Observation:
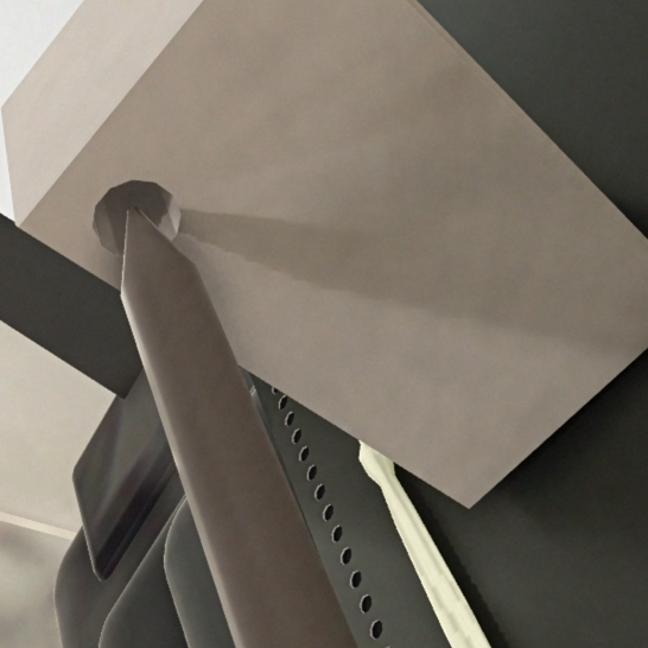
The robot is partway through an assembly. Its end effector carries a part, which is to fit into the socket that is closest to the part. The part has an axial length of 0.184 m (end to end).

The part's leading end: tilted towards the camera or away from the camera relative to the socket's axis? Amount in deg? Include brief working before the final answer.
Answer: Leading end at (132, 208)
50 mm back along its center line: (263, 557)
If it were straight, that would be at (229, 515)
The difference has a component of 54.3 px away from the camera
At about 9.2 px/mm, that's 54.3 / 9.2 = 5.9 mm
Its rear end leans asin(5.9 / 50) = 7° that way, so its leading end points towards the camera
Answer: Towards, 7°
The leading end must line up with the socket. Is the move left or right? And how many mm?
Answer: Right, 0.1 mm
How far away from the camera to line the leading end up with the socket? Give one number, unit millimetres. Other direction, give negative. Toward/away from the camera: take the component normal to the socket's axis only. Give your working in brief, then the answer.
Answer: Leading end at (132, 208), socket at (136, 220)
Gap along the axis ≈ 0.5 mm
Pushed straight in, it lands at (131, 206)
Its miss has a component of 15.0 px towards the camera
Scale that way ≈ 8.12 px/mm
Offset = 15.0 / 8.12 = 1.8 mm
Answer: 1.8
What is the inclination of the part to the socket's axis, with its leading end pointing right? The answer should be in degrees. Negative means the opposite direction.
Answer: -2
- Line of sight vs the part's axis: 34°
